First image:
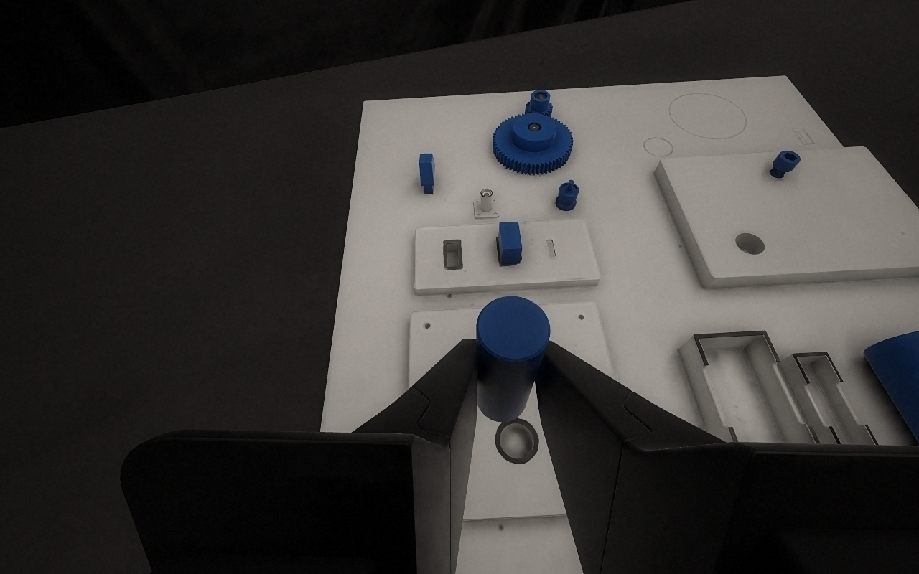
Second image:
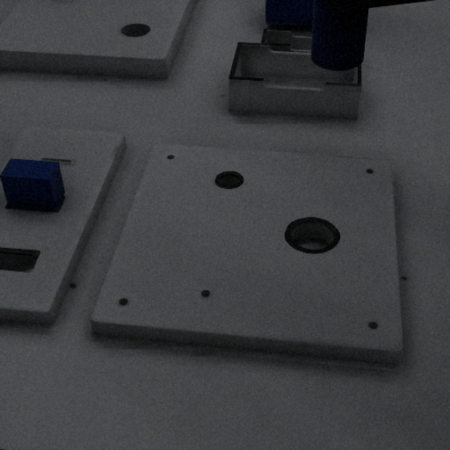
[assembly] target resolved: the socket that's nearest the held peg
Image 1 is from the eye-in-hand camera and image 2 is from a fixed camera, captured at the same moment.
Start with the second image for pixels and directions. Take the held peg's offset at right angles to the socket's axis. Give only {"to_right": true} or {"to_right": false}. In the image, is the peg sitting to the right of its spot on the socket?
{"to_right": true}

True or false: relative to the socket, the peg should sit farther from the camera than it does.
True
